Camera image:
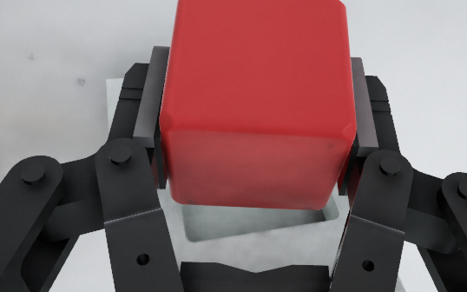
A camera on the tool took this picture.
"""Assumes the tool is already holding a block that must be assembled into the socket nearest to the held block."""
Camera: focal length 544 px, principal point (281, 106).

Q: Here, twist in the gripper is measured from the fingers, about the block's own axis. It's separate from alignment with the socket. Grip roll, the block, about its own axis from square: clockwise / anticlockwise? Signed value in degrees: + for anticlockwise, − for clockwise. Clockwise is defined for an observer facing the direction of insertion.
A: -0.4
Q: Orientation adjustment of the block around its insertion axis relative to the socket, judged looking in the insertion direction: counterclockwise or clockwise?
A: counterclockwise
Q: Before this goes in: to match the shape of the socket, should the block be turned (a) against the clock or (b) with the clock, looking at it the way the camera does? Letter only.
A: a
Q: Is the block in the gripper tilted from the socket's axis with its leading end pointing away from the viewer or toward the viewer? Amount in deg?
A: 11.1° away
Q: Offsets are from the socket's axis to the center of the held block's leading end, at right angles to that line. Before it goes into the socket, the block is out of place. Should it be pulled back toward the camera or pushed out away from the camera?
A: Pushed out
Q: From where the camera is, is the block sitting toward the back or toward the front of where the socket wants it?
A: front
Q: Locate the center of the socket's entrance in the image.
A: (250, 168)
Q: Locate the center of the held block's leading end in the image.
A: (251, 143)
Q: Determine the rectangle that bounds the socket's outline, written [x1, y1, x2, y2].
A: [168, 110, 341, 243]
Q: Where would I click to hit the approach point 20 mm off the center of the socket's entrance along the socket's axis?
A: (254, 131)
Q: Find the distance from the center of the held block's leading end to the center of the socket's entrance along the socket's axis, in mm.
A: 18.5
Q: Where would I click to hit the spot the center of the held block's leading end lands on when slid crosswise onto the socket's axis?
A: (254, 134)
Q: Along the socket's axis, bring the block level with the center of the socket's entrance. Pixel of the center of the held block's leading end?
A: (248, 177)
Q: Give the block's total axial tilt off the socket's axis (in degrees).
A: 11.1
